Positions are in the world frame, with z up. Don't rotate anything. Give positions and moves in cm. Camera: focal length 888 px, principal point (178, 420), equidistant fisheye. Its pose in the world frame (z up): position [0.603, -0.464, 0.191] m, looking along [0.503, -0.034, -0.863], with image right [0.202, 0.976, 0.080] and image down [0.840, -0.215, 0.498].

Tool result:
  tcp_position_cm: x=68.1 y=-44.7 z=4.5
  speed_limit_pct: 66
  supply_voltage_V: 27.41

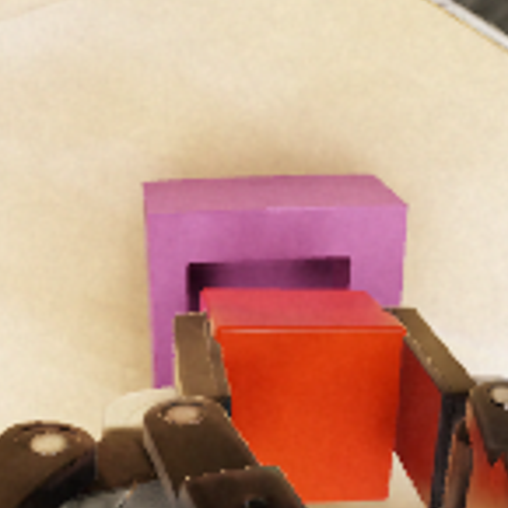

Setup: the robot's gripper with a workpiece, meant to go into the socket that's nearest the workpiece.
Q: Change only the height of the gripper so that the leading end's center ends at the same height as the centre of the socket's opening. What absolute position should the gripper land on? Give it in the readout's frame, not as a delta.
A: x=68.1 y=-44.7 z=3.4
